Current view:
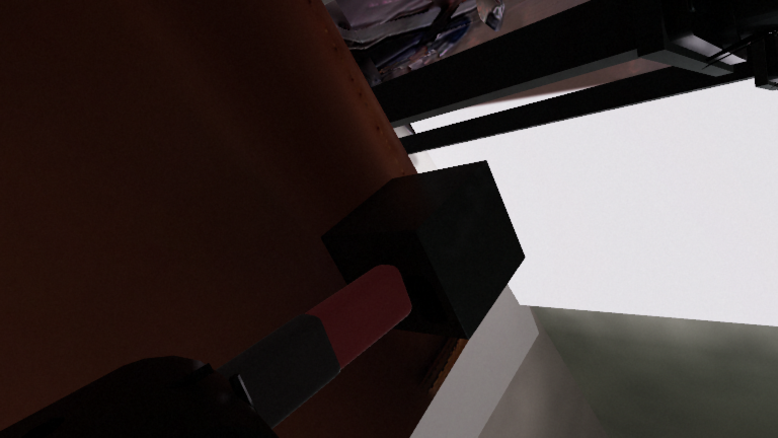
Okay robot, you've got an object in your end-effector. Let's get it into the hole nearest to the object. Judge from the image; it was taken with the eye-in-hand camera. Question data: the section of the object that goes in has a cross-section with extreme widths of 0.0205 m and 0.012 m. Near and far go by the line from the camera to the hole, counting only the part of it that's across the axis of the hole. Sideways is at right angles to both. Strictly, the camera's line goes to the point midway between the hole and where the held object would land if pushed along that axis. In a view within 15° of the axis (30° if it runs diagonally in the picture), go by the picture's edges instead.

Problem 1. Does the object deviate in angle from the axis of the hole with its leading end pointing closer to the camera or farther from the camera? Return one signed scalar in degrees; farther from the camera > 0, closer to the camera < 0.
+2
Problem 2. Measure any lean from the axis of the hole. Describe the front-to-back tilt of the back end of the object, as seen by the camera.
Leaning toward the camera
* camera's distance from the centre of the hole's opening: 16.5 cm
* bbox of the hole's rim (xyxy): [403, 275, 448, 323]
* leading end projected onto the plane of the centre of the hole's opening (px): [403, 280]
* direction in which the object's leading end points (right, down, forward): [0.67, -0.41, 0.62]
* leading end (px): [398, 285]
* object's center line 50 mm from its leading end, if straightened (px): [300, 391]
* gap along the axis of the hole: 3 mm
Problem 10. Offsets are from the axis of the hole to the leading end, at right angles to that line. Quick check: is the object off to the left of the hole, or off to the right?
It's off to the left.
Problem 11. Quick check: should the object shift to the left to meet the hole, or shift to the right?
It should shift to the right.
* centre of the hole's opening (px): [425, 300]
